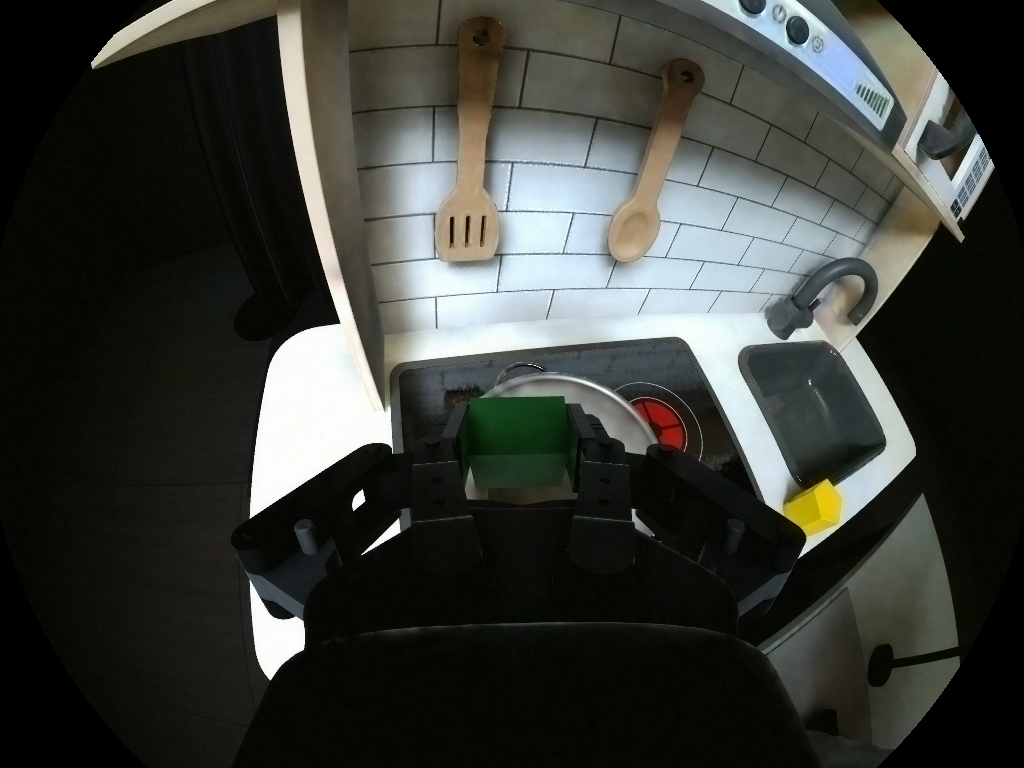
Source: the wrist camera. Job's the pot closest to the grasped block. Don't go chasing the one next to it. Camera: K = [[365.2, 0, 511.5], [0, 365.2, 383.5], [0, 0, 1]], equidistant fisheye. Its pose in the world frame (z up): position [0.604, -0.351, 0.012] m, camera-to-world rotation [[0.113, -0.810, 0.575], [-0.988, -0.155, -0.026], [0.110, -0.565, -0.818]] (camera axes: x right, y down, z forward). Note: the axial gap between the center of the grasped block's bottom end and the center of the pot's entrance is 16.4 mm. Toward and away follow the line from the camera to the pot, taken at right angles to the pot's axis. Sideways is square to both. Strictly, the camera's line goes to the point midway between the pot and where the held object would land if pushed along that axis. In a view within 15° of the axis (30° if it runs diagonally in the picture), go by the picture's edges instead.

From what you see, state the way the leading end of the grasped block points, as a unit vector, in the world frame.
[-0.02, -0.11, -0.99]

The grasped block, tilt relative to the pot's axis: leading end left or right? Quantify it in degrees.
right, 6°

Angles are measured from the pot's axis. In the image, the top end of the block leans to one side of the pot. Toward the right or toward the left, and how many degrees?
Toward the left, 6°

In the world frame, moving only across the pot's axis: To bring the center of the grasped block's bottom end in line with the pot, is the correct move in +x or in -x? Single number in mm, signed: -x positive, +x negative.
-9.4

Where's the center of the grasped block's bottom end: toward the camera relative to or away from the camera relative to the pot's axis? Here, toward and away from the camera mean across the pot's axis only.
toward

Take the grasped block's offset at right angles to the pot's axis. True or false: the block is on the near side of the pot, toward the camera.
True

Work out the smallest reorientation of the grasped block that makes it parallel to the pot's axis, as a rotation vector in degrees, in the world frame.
[6, -1, 0]

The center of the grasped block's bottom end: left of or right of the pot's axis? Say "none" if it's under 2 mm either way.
left

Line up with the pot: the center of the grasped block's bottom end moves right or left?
right

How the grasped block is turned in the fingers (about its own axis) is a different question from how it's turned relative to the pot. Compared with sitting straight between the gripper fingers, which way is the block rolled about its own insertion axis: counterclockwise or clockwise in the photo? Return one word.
counterclockwise

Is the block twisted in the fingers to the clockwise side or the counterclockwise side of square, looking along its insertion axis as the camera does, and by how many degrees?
the counterclockwise side, 2 degrees
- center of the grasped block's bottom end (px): (517, 462)
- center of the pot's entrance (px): (565, 464)
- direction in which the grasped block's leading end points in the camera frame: [0.00, 0.60, 0.80]
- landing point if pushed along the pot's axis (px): (513, 474)
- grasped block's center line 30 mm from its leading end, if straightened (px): (526, 433)
